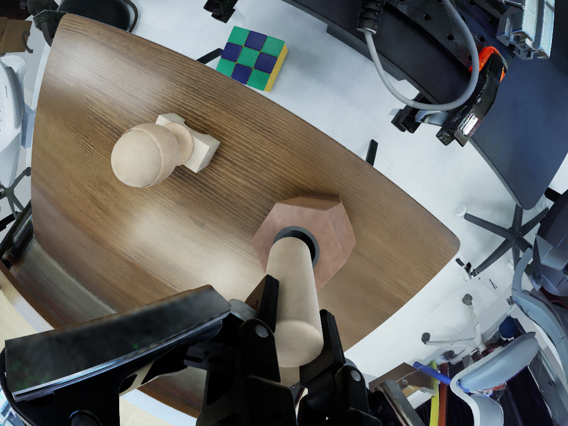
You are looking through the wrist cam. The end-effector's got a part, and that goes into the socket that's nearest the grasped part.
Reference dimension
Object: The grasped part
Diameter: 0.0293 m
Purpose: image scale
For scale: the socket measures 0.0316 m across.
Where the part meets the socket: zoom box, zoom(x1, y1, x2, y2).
zoom(130, 190, 330, 390)
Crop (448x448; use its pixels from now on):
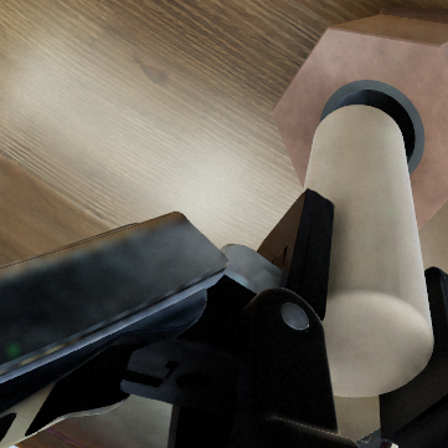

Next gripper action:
Swing the part's rear end 21.5° left and 7.0° up in the image, pivoting on its leading end. Then push it straight in.
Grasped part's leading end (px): [358, 145]
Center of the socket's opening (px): [370, 135]
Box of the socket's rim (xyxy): [328, 89, 415, 179]
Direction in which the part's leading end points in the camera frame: [0.03, -0.27, 0.96]
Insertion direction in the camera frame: [0.40, -0.14, 0.91]
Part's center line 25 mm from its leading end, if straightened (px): [325, 171]
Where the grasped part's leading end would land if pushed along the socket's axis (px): [369, 137]
